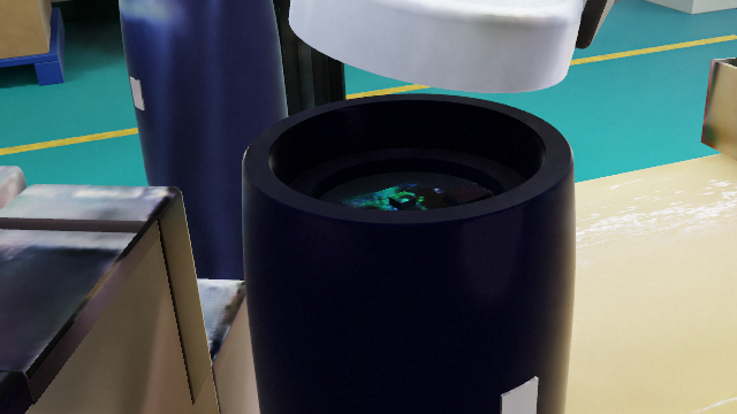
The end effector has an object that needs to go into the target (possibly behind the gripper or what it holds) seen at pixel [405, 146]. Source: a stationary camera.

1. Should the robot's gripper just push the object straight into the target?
Not yet. Swing the object's back end 11.7° left, pivoting on its leading end. Shift the object 5 mm left and 1 mm to the near side. Then push it straight in.

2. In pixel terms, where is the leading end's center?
(428, 38)

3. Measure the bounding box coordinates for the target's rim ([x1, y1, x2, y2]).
[270, 100, 544, 209]

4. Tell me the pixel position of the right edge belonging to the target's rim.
(544, 143)

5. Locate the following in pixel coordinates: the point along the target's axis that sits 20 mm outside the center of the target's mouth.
(404, 60)

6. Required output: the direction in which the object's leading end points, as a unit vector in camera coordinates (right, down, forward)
[-0.16, 0.86, 0.49]

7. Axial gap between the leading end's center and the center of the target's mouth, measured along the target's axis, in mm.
24 mm

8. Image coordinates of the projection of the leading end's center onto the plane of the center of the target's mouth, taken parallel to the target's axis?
(429, 143)
